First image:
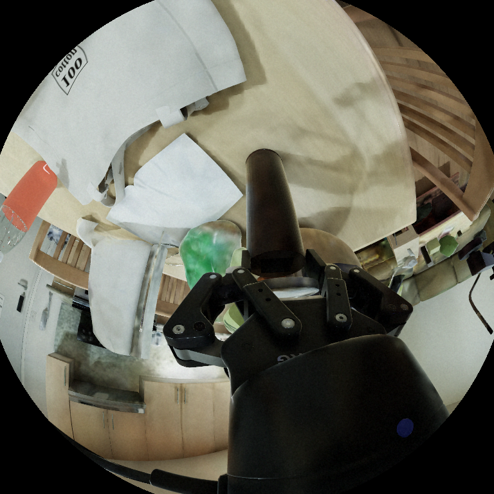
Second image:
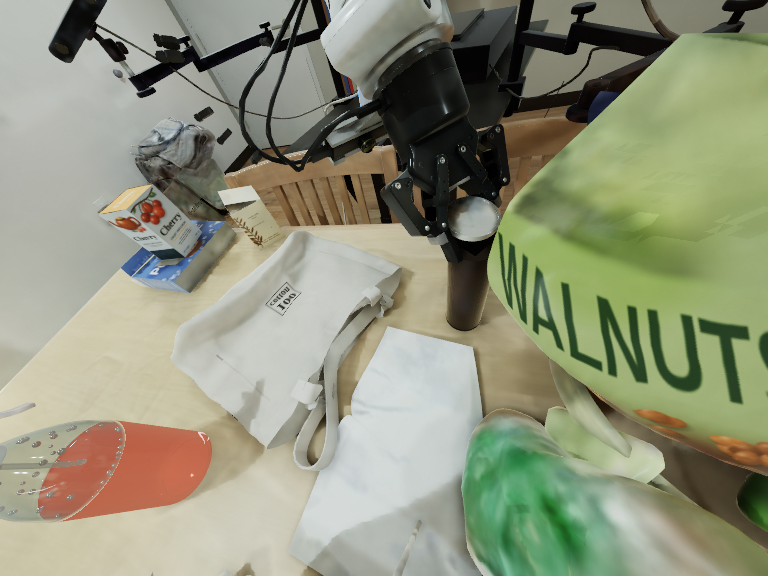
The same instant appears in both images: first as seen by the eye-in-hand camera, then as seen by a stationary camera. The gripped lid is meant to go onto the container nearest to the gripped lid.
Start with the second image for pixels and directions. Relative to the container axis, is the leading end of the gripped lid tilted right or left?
Left

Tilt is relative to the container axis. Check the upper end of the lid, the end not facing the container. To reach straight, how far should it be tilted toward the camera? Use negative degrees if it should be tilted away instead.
-5°

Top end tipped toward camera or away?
toward

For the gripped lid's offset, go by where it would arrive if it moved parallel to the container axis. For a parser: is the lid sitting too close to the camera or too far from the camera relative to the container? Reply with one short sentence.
It is too far from the camera.
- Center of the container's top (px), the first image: (276, 265)
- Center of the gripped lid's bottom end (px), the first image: (283, 286)
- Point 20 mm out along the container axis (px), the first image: (278, 286)
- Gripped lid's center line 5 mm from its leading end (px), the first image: (283, 292)
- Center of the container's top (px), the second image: (473, 242)
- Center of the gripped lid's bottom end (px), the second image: (470, 220)
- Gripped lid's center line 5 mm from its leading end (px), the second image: (471, 216)
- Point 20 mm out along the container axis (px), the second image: (475, 228)
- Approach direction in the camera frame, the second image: [0.19, 0.57, 0.80]
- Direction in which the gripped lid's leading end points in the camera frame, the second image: [0.12, 0.48, 0.87]
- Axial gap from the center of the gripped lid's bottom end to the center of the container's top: 23 mm
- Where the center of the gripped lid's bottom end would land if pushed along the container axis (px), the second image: (468, 236)
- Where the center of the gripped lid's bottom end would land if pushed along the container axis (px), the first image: (280, 260)

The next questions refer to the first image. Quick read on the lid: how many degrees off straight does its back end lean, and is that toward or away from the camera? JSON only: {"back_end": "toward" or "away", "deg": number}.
{"back_end": "away", "deg": 8}

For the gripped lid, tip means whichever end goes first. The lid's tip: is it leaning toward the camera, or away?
toward

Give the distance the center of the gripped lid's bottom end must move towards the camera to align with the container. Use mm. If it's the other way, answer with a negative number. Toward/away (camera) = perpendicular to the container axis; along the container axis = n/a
-9

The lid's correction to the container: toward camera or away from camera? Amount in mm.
Away from camera, 9 mm.

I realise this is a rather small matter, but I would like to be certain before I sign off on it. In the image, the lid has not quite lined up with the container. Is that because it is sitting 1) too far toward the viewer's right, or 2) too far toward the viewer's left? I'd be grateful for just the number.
1

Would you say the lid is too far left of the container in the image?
No
